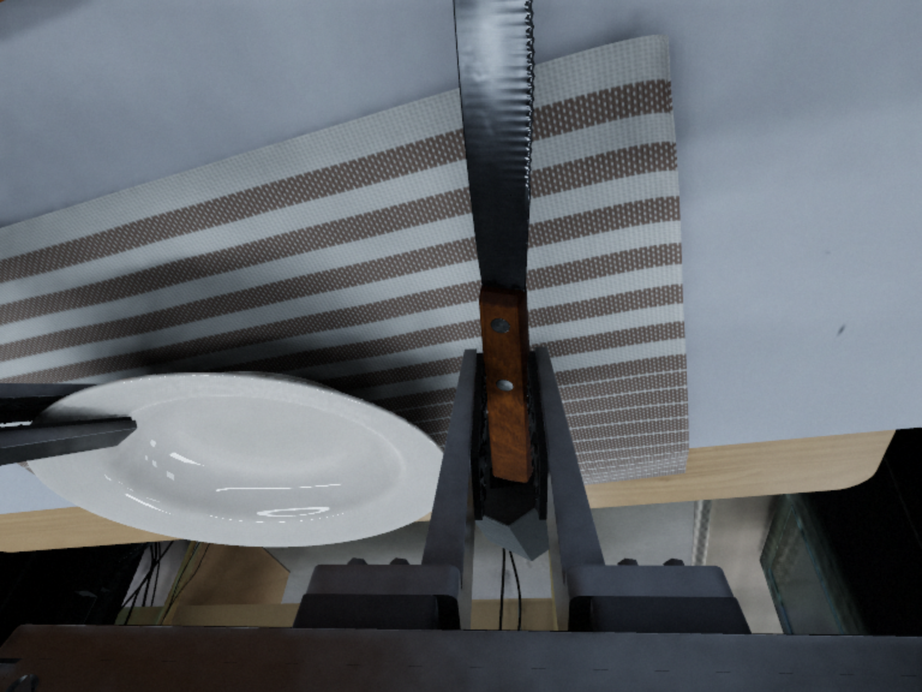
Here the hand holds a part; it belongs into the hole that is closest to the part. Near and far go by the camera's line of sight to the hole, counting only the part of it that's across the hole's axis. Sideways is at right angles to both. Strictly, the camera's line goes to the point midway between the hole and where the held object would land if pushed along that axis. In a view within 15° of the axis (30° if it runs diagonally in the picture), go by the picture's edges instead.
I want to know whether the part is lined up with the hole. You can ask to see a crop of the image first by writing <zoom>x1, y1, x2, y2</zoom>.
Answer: <zoom>420, 370, 570, 520</zoom>
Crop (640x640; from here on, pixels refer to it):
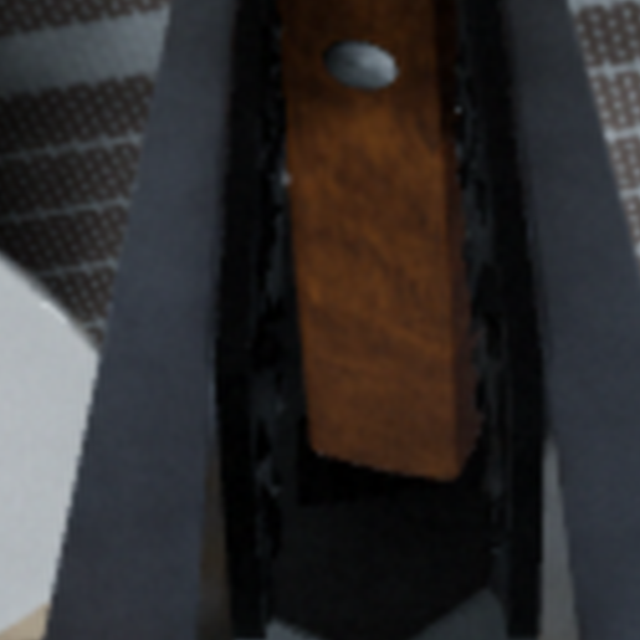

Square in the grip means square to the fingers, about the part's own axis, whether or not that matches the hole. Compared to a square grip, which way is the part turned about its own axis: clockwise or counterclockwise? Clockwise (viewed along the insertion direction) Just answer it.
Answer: clockwise

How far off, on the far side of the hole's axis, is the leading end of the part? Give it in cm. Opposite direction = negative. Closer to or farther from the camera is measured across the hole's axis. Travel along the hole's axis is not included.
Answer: -0.3

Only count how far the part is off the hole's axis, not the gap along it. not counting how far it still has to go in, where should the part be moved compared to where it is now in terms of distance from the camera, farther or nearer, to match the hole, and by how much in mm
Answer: farther, 3 mm

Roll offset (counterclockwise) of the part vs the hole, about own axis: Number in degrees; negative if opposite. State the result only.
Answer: -12

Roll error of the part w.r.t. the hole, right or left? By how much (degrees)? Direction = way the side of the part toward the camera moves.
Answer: left, 12°

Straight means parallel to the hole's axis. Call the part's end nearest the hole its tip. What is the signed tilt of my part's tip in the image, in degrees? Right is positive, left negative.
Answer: -14°

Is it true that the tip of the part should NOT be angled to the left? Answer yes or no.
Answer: yes

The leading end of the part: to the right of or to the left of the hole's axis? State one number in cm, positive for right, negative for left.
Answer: 0.3

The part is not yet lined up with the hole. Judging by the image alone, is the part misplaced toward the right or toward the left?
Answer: Toward the right

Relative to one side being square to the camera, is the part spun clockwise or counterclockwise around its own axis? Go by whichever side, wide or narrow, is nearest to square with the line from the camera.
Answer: clockwise

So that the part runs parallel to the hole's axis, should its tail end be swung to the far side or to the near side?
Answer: far side

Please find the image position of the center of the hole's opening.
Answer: (376, 449)

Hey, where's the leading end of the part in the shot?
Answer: (399, 433)

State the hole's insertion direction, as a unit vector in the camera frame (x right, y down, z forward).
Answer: [0.36, 0.67, 0.65]

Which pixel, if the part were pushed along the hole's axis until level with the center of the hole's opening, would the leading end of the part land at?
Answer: (415, 459)

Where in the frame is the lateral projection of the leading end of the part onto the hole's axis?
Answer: (360, 422)

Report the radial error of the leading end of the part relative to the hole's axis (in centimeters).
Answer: 0.4 cm
